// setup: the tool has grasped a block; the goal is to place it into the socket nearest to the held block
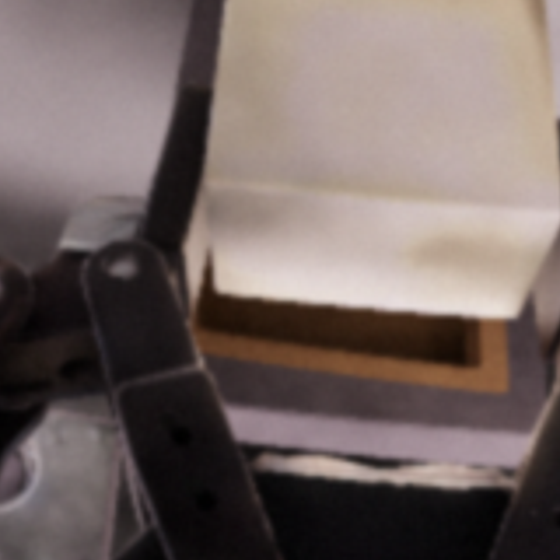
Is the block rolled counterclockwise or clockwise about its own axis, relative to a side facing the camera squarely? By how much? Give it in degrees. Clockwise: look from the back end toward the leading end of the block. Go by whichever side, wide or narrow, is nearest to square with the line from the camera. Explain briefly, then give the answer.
Across its leading end, its midline runs from (223, 184) to (512, 207)
Square to the camera, that would run from (226, 170) to (512, 222)
So it's rolled about 7° counterclockwise
=> counterclockwise, 7°
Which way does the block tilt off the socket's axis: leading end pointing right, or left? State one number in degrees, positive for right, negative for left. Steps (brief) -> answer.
Leading end at (369, 197)
30 mm back along its center line: (385, 109)
If it were straight, that would be at (407, 104)
The difference has a component of 18.8 px left
At about 6.2 px/mm, that's 18.8 / 6.2 = 3.0 mm
Its back end leans asin(3.0 / 30) = 6° that way, so its leading end points right
=> 6
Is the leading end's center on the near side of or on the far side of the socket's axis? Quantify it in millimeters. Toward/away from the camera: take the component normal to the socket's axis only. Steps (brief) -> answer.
Leading end at (369, 197), socket at (345, 243)
Gap along the axis ≈ 23.1 mm
Pushed straight in, it lands at (346, 254)
Its miss has a component of 9.9 px to the near side
Scale that way ≈ 4.24 px/mm
Offset = 9.9 / 4.24 = 2.3 mm
=> near side, 2.3 mm
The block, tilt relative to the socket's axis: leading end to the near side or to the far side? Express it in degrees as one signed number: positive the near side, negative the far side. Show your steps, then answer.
If it were straight, the block would be seen about 33° from end-on
It's seen about 29° from end-on
Its back end leans 33 - 29 = 4° to the near side, so its leading end points to the far side
=> -4
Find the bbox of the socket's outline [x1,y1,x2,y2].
[192, 122, 481, 368]
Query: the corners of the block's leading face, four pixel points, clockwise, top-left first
(237, 82), (509, 105), (516, 320), (210, 299)
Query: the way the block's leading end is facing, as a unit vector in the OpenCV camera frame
[-0.15, 0.58, 0.80]
